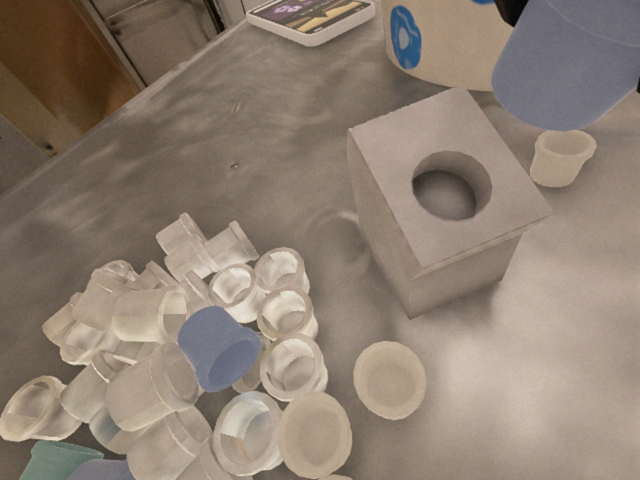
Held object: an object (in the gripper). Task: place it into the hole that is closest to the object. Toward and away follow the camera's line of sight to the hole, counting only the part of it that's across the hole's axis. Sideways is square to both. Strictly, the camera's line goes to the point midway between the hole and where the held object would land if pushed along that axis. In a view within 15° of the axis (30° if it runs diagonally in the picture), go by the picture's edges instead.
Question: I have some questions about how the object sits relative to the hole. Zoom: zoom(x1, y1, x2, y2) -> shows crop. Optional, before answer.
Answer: zoom(310, 0, 640, 330)
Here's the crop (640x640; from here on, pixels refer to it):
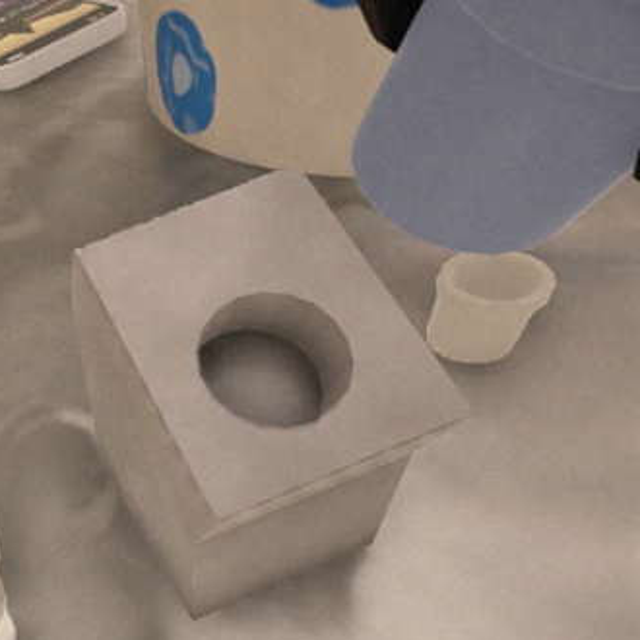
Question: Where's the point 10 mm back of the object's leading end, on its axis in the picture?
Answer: (561, 43)
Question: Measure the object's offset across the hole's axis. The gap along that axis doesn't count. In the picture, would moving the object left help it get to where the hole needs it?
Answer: Yes
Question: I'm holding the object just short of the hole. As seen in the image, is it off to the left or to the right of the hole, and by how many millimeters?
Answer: To the right, 3.6 mm
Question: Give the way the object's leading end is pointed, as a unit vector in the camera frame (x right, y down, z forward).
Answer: [0.01, 0.38, 0.92]
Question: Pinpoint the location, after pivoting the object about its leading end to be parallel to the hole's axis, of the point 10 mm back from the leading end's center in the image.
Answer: (554, 53)
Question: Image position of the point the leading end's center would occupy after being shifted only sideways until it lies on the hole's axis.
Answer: (417, 149)
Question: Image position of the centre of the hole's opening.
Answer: (274, 357)
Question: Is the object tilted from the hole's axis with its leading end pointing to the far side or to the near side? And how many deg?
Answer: near side, 6 deg
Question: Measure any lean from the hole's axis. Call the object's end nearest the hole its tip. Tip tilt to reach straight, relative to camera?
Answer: 6° away from the camera.
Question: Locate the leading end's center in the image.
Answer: (456, 175)
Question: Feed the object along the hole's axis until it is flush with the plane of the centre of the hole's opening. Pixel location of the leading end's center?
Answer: (295, 374)
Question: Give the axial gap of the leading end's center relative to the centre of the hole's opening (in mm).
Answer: 35.4 mm
